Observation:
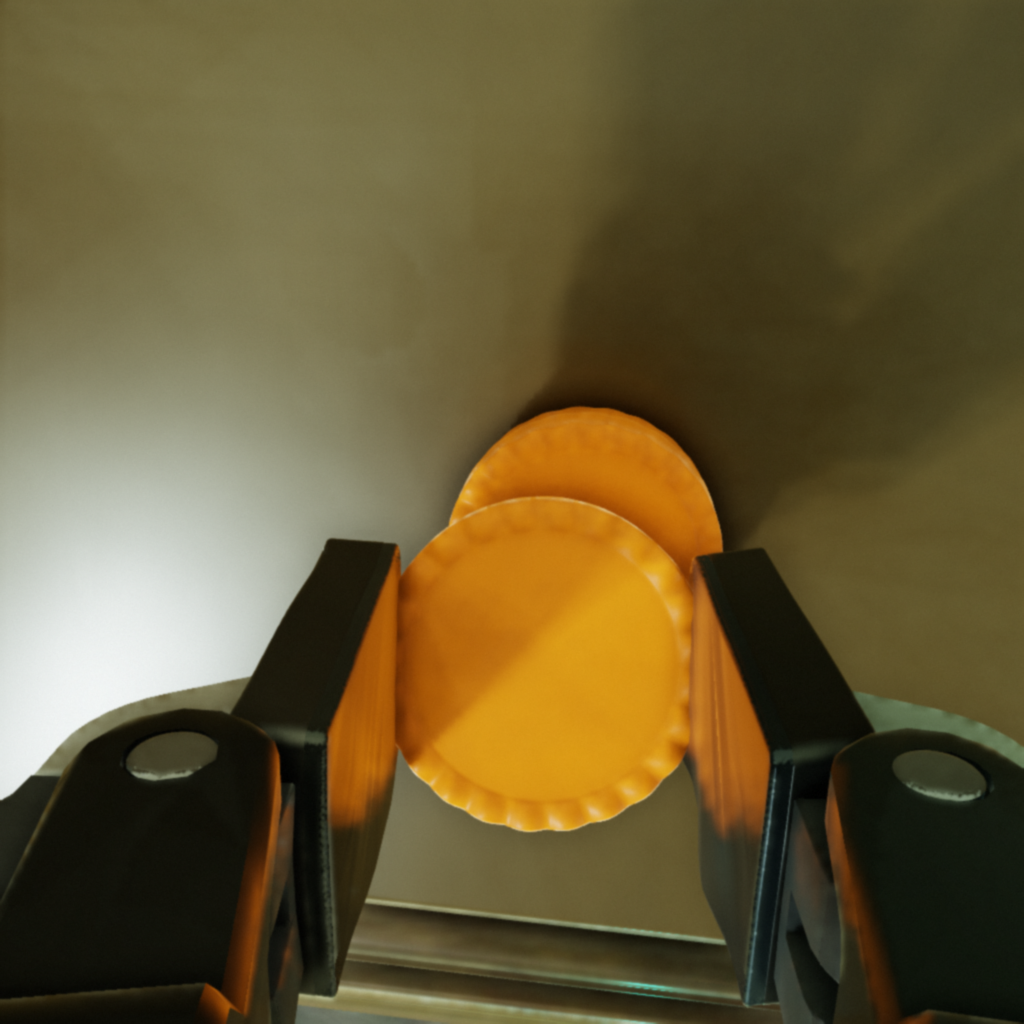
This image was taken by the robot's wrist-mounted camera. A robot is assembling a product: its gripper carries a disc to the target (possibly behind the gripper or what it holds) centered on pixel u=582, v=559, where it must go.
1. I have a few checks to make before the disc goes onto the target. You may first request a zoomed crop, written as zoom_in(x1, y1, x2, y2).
zoom_in(280, 370, 860, 950)
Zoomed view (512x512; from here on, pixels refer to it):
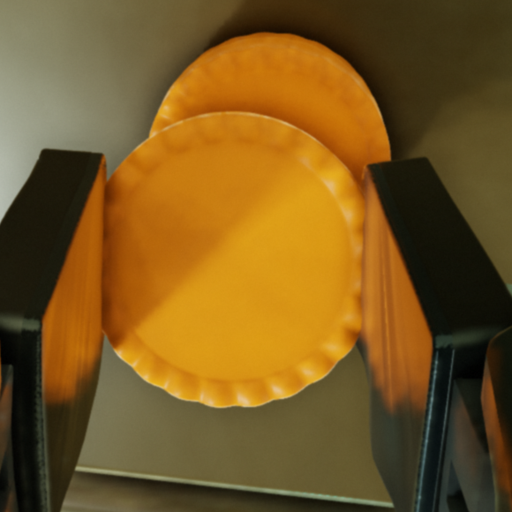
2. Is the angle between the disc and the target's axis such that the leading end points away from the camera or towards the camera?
away
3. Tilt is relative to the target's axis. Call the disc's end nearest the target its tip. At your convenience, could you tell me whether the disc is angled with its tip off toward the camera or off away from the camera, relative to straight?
Away
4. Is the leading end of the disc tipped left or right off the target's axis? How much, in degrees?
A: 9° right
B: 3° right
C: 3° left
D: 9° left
C
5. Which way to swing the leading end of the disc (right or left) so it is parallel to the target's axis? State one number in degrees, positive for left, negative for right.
-3
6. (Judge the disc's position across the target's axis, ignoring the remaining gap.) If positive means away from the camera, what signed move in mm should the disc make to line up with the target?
-4 mm
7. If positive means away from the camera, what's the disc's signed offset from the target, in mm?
+4 mm
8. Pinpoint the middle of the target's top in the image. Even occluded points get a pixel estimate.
(267, 167)
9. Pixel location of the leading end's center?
(231, 250)
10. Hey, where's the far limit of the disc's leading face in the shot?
(218, 386)
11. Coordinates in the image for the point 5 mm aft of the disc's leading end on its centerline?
(231, 260)
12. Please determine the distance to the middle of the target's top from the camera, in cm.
12.2 cm
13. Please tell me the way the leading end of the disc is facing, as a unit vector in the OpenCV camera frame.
[0.02, -0.07, 1.00]
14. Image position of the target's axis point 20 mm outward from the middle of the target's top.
(262, 232)
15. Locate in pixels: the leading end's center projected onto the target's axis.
(263, 222)
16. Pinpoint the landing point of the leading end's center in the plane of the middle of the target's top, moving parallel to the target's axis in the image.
(239, 192)
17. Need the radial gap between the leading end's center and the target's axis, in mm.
5 mm
